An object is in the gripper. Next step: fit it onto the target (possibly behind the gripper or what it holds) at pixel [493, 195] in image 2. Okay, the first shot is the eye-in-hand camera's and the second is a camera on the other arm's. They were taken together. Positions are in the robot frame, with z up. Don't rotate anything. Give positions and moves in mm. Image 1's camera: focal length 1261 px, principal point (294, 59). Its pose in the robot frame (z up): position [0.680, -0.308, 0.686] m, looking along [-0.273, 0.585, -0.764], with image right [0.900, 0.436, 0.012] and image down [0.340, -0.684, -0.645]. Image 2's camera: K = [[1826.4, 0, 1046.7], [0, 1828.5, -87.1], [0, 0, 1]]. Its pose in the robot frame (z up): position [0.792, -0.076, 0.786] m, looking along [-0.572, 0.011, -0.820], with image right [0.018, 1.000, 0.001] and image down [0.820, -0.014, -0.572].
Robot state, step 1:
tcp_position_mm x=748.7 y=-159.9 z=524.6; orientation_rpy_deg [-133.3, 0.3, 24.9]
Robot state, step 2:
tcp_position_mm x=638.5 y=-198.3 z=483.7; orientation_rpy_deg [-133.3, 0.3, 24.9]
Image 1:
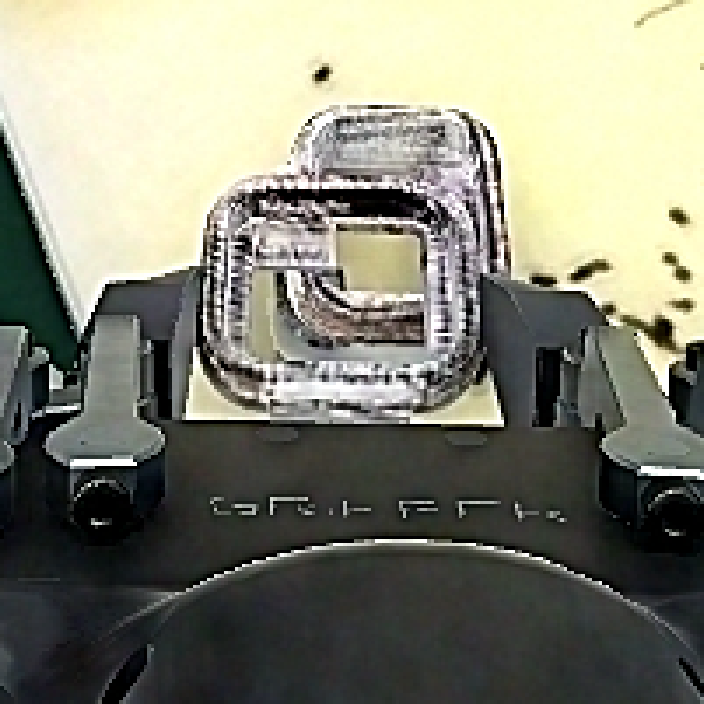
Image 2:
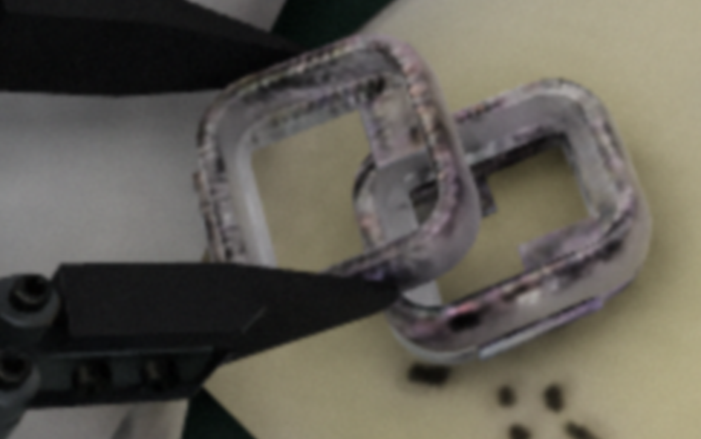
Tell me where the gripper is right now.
x=638.5 y=-198.3 z=483.7
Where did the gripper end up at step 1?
x=748.7 y=-159.9 z=524.6
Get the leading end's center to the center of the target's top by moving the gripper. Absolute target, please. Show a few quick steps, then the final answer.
Now at x=638.5 y=-198.3 z=483.7
Move by x=1.0 y=26.5 z=-1.4
x: 638.5 + 1.0 = 639.5
y: -198.3 + 26.5 = -171.8
z: 483.7 - 1.4 = 482.3
Final answer: x=639.5 y=-171.8 z=482.3
